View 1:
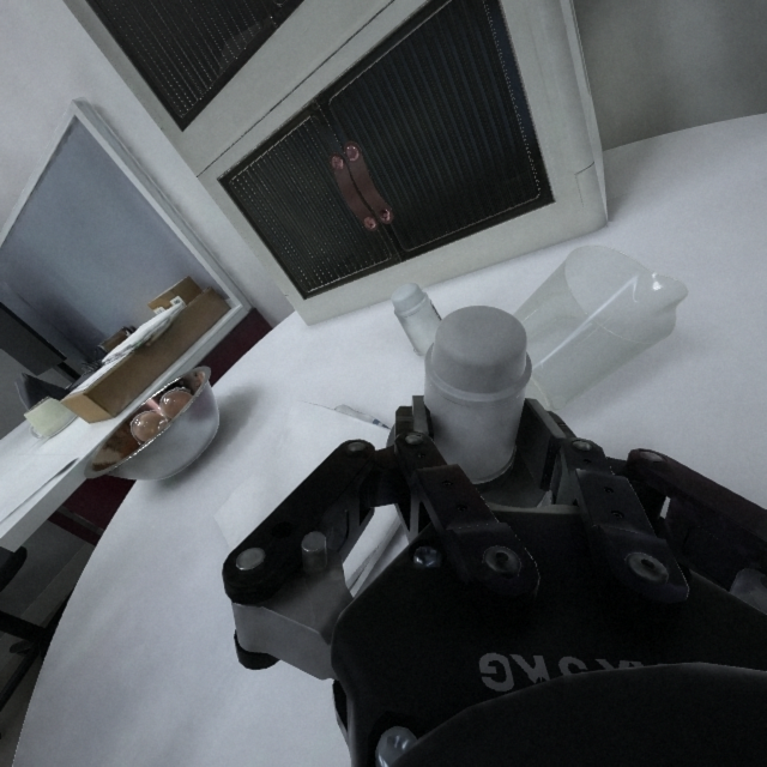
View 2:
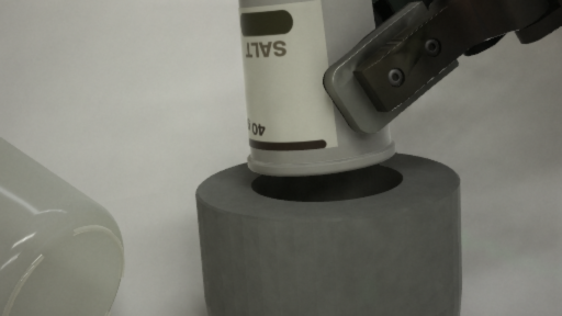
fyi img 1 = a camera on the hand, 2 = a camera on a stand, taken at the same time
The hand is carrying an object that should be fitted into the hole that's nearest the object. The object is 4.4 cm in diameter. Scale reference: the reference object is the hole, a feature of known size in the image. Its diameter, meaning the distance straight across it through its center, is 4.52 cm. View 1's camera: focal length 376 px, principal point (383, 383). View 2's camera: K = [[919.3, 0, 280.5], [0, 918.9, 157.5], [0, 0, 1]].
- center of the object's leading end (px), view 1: (466, 441)
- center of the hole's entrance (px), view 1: (465, 450)
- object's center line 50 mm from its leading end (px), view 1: (477, 368)
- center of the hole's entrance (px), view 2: (326, 180)
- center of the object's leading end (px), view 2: (321, 160)
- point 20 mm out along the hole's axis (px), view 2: (323, 114)
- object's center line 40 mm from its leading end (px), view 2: (308, 25)
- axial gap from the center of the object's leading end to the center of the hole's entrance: 6.2 mm
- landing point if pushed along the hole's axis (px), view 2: (323, 180)
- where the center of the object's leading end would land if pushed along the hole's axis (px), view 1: (466, 448)
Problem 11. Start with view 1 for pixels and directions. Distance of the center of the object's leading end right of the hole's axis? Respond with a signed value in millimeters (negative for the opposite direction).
0.4
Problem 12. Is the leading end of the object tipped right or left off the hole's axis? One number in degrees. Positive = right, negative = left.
-3
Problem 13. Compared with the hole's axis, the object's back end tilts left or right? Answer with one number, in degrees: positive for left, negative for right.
-3
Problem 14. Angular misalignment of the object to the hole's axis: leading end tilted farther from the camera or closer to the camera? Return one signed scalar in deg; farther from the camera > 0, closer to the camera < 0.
-1
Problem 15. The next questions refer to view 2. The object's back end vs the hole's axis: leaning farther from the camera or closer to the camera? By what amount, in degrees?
farther, 3°
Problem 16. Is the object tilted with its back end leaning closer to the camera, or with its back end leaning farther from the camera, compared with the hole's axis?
farther
